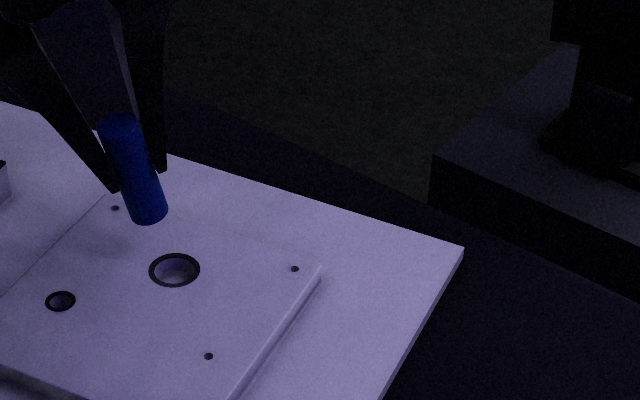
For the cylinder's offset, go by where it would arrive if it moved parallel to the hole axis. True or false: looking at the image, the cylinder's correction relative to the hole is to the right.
True

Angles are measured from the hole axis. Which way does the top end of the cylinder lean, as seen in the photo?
Left

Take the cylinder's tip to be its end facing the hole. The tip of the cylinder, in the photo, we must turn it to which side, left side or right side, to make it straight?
left

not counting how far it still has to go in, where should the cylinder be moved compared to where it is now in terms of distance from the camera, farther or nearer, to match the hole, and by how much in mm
nearer, 5.0 mm

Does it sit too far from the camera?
Yes.

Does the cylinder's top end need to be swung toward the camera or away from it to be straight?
The top end needs to be swung away from the camera.

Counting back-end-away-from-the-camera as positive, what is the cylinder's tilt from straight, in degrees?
-6 degrees

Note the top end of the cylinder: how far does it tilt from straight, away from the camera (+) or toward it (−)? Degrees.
-6°
